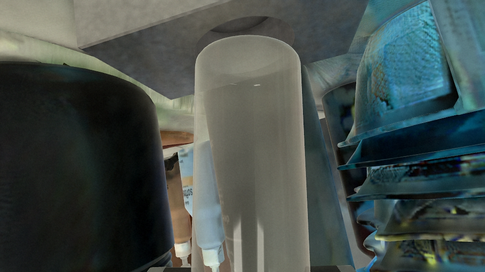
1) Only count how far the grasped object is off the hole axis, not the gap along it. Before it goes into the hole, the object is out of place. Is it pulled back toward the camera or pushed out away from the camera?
Pulled back

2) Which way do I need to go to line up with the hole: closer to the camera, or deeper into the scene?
Deeper into the scene.

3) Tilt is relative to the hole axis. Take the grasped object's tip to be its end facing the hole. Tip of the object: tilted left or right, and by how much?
Right by 10°
